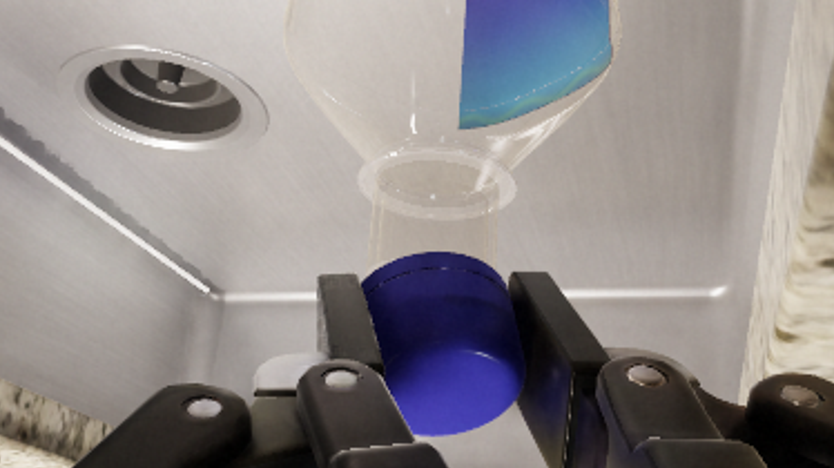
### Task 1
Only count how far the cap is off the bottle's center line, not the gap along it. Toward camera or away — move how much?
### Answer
7.1 mm away from the camera.
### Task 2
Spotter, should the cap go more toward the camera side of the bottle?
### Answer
No
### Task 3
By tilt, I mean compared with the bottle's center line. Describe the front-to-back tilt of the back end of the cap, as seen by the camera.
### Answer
Leaning toward the camera
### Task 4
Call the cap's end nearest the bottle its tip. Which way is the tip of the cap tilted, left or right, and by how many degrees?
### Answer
Left, 11 degrees
